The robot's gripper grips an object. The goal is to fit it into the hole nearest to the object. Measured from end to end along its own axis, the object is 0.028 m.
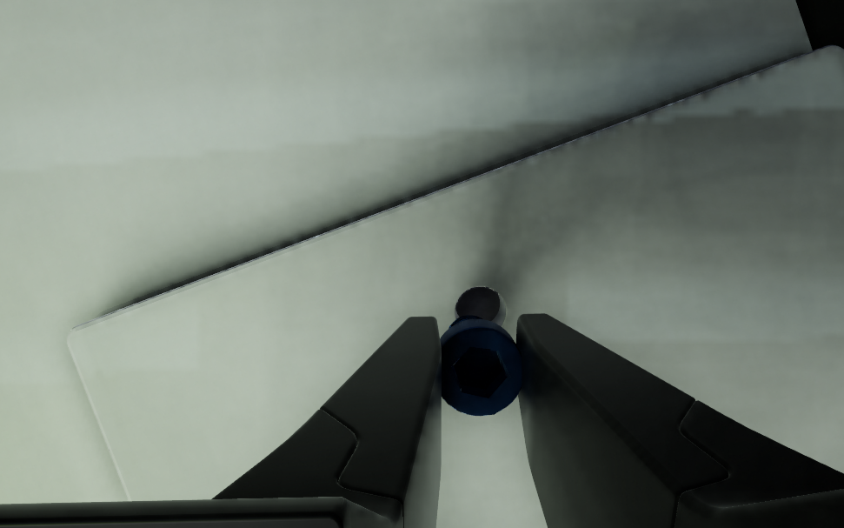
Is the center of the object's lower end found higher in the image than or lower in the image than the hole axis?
Lower
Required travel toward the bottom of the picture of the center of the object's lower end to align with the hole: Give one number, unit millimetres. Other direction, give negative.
-4.1
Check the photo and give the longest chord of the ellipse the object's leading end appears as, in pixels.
46 px
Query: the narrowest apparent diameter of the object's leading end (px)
45 px
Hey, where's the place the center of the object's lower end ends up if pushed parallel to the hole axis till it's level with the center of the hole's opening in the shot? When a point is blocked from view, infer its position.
(468, 333)
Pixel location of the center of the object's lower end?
(469, 337)
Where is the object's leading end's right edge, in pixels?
(492, 337)
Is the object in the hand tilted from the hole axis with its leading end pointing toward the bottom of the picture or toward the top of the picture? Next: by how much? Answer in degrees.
Up, 1°
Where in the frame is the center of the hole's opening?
(480, 311)
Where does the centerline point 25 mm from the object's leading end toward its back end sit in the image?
(477, 367)
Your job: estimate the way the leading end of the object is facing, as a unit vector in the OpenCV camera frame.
[0.03, -0.09, 1.00]
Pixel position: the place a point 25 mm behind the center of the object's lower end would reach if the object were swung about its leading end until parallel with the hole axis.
(474, 363)
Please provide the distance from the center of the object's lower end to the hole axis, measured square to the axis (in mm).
4.6 mm
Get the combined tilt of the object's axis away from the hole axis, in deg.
1°
